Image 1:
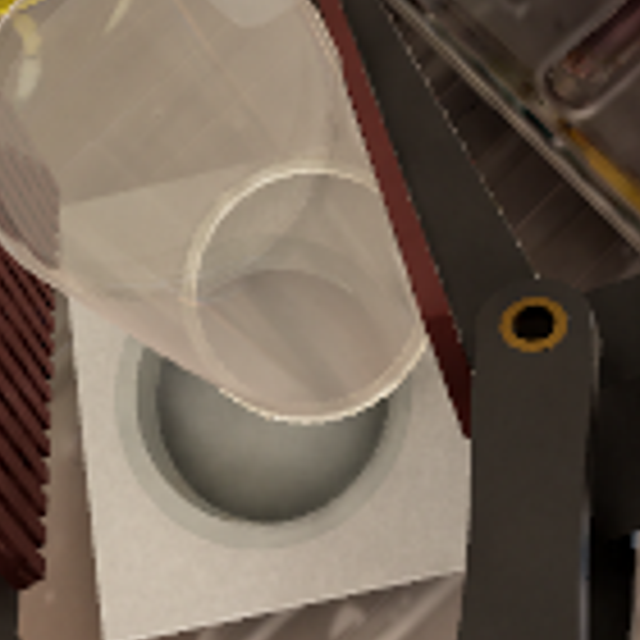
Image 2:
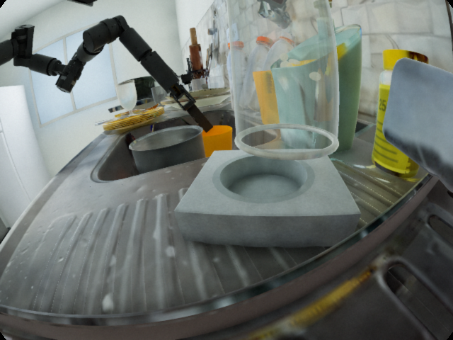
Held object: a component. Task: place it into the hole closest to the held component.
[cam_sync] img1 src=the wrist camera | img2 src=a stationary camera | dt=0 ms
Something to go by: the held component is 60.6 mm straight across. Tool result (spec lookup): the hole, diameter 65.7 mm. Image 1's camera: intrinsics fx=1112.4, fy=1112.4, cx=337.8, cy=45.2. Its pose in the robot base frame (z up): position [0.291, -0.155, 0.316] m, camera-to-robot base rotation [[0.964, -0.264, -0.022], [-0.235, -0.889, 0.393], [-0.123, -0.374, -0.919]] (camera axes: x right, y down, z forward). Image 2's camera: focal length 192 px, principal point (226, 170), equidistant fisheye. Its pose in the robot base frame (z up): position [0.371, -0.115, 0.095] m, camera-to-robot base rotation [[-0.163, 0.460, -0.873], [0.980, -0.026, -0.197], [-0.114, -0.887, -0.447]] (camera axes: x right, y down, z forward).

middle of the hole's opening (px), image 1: (261, 384)
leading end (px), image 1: (309, 285)
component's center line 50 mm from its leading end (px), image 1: (265, 237)
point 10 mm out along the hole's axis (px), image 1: (254, 380)
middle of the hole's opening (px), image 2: (263, 172)
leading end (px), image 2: (286, 140)
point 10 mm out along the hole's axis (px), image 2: (263, 159)
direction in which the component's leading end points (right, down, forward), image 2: [0.10, 0.90, 0.43]
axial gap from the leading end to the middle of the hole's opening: 31.3 mm
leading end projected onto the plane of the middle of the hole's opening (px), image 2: (285, 186)
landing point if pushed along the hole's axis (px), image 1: (327, 306)

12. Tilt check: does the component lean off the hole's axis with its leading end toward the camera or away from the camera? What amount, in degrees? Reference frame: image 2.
toward, 1°

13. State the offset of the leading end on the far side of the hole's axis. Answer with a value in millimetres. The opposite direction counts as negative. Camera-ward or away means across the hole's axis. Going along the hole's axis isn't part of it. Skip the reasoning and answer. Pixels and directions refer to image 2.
-19.9

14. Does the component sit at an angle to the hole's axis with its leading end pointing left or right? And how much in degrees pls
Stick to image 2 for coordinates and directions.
left, 1°
